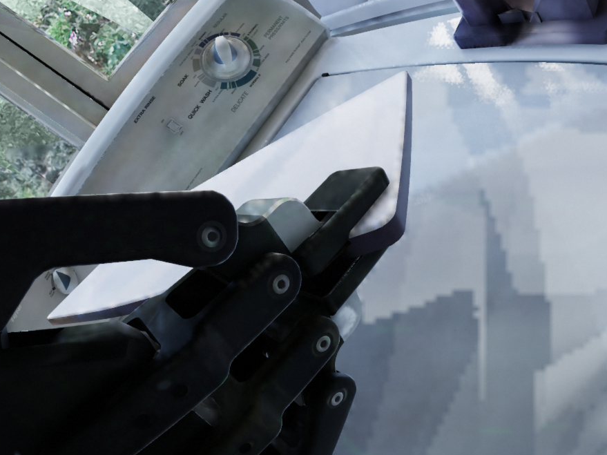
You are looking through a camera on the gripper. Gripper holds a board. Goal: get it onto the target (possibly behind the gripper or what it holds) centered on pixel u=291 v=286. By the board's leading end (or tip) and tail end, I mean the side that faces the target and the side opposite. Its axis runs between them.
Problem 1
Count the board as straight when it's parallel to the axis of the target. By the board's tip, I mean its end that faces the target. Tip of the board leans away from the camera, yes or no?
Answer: No
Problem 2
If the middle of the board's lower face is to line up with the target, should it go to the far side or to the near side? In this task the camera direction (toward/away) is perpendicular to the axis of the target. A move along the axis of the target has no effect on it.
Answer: Near side
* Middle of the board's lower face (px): (200, 223)
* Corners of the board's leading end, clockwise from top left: (156, 218), (412, 77), (402, 247), (48, 328)
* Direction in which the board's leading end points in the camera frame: [0.60, 0.77, 0.21]
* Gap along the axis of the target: 80.2 mm
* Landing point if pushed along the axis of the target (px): (287, 284)
